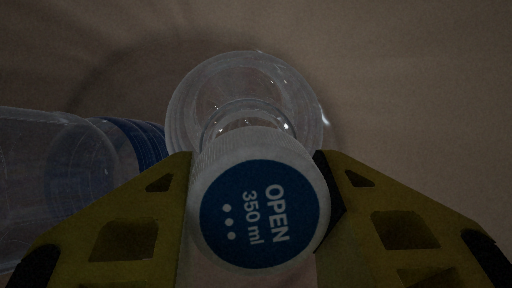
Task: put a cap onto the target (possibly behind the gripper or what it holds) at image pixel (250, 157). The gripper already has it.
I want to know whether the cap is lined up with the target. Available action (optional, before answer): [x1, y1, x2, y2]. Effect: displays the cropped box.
[120, 58, 350, 288]
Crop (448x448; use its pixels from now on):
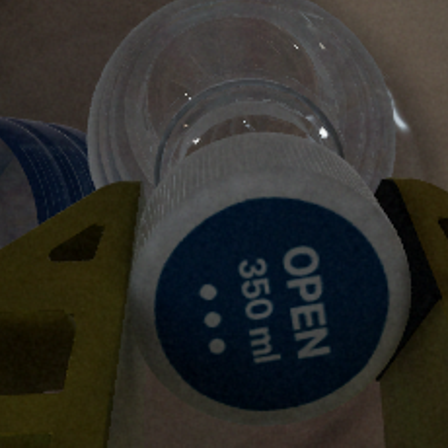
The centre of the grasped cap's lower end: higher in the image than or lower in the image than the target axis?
Lower
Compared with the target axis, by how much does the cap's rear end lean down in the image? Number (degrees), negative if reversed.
+7
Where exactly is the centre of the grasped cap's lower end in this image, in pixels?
(261, 251)
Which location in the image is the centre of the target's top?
(254, 194)
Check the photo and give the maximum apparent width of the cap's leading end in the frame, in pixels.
248 px
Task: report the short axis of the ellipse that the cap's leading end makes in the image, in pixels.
227 px
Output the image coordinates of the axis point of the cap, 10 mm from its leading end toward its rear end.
(269, 288)
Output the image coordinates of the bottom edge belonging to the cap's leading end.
(260, 360)
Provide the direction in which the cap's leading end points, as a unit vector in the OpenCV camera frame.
[-0.09, -0.29, 0.95]
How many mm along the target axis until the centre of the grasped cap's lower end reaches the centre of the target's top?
Can't tell exactly when looking along the axis: roughly 5 to 16 mm. A side view would help.
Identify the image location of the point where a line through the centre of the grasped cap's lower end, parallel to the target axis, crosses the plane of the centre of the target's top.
(255, 224)
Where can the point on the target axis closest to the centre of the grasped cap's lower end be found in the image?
(260, 217)
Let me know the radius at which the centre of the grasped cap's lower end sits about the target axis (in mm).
4.4 mm
